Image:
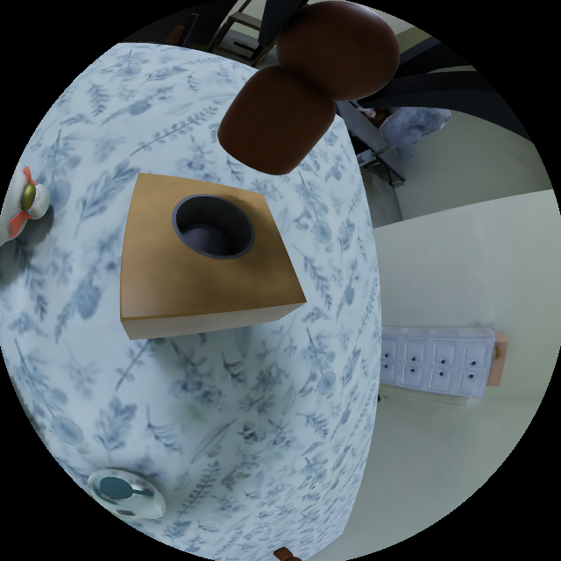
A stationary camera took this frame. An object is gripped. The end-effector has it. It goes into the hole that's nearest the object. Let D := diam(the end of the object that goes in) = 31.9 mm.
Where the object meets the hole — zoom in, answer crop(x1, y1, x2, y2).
crop(130, 40, 420, 330)
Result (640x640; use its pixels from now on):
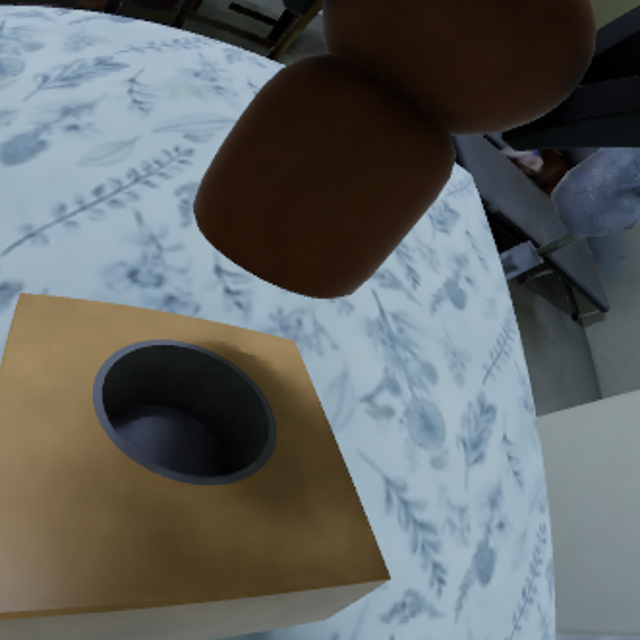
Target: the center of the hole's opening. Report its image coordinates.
(189, 403)
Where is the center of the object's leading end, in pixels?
(274, 246)
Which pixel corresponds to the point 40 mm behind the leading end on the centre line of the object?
(426, 55)
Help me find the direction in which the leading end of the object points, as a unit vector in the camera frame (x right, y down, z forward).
[-0.56, 0.44, 0.70]
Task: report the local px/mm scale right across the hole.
5.3
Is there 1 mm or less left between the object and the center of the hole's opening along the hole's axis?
No
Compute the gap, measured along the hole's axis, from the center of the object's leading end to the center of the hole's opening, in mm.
30 mm
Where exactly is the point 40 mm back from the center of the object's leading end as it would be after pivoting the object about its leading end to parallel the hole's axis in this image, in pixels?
(421, 54)
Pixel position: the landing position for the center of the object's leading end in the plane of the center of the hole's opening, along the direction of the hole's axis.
(203, 370)
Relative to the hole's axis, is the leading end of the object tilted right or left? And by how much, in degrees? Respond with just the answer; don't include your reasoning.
Left, 1 deg
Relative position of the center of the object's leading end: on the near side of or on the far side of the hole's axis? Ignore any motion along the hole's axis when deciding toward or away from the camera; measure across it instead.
Far side
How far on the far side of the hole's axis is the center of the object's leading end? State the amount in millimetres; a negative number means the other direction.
11
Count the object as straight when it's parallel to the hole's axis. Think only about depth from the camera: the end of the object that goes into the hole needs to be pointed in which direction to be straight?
Toward the camera
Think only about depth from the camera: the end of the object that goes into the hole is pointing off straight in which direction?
Away from the camera
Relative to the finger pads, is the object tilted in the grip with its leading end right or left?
Left
